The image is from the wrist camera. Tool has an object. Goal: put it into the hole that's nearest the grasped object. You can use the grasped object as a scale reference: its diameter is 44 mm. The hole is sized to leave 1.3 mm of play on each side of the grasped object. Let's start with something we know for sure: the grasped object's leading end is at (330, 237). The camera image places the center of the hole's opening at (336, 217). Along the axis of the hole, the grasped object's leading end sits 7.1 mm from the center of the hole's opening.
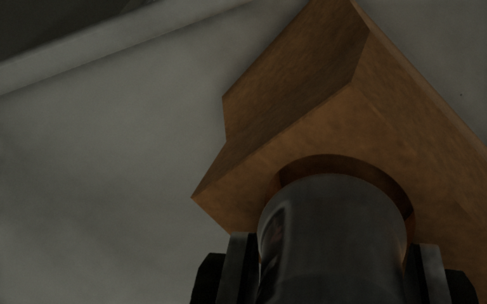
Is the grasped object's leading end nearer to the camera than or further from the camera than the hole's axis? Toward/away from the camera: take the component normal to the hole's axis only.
further
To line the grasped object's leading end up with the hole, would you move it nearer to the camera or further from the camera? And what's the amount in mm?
2.3 mm nearer
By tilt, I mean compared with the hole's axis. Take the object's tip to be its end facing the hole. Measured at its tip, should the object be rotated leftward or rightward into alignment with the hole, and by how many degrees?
Rightward, 9°
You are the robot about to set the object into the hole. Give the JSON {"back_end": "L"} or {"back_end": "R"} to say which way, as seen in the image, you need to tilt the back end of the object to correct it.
{"back_end": "L"}
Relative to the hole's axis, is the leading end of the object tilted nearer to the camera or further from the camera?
further
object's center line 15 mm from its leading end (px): (330, 267)
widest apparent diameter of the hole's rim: 154 px
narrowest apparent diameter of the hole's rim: 114 px
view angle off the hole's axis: 41°
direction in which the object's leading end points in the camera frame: [0.14, -0.41, 0.90]
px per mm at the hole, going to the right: 3.3
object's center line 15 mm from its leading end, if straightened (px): (319, 273)
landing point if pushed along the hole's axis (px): (334, 222)
